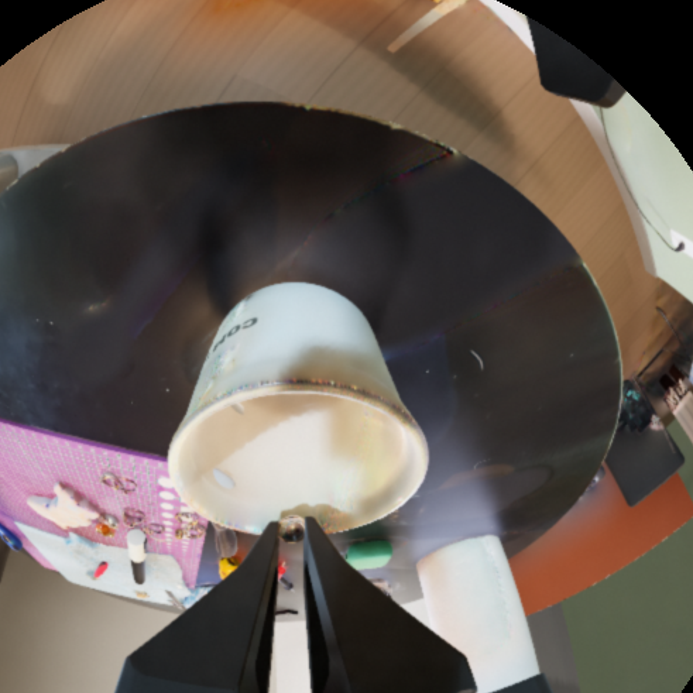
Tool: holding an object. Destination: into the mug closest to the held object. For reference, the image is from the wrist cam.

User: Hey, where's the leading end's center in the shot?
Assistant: (292,528)

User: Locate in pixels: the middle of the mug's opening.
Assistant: (296,486)

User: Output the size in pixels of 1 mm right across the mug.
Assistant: 3.4

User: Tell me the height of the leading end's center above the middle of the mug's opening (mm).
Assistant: 2.9 mm

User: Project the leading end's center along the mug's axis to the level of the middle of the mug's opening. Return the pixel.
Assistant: (292,520)

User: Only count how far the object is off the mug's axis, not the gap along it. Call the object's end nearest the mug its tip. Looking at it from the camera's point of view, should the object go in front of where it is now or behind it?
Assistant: front

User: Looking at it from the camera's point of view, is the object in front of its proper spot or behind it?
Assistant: behind

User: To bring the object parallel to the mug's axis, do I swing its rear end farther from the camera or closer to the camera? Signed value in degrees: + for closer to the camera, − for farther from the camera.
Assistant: -22.9

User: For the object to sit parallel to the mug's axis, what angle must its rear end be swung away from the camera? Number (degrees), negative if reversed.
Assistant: 22.9

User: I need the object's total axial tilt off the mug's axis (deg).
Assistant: 22.9°

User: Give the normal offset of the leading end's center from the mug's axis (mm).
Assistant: 23.0 mm
